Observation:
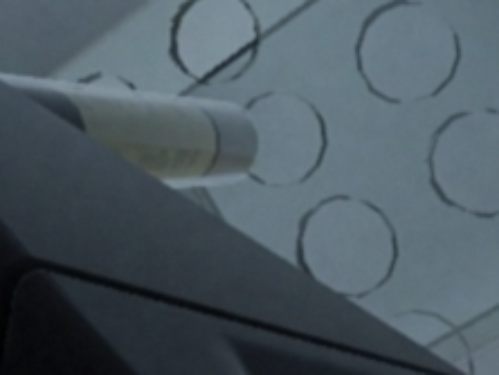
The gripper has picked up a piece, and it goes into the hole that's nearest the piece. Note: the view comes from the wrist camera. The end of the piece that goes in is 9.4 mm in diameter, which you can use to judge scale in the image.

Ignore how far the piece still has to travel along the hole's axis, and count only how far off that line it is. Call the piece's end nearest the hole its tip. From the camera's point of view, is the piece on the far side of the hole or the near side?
The far side
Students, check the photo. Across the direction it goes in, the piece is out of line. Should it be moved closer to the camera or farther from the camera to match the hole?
Closer
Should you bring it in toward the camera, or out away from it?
In toward the camera
